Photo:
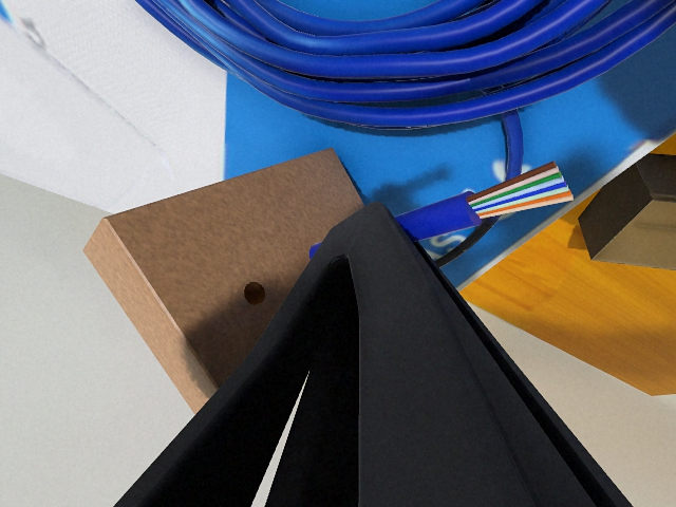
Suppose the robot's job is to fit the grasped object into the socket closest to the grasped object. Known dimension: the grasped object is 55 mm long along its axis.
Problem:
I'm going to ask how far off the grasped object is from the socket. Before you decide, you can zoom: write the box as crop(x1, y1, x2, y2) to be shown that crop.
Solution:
crop(190, 170, 360, 340)
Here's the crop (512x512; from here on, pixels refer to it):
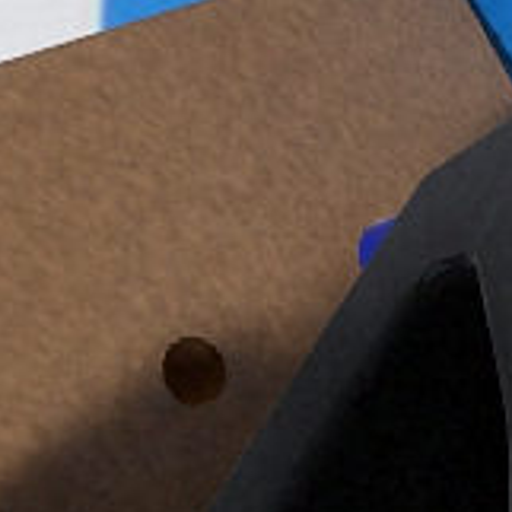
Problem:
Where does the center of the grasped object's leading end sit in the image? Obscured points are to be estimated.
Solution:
(386, 255)
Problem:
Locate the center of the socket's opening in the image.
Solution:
(195, 371)
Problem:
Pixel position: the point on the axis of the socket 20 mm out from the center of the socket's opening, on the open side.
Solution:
(305, 324)
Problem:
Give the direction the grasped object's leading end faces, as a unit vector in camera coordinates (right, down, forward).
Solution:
[-0.66, 0.19, 0.72]
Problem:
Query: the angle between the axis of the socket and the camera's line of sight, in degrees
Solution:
34°
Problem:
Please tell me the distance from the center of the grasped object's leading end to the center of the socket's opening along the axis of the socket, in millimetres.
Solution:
34 mm
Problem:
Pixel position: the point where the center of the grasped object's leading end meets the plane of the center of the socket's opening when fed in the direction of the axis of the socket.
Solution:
(178, 351)
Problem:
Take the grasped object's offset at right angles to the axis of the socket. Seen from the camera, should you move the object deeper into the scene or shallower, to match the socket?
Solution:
Deeper
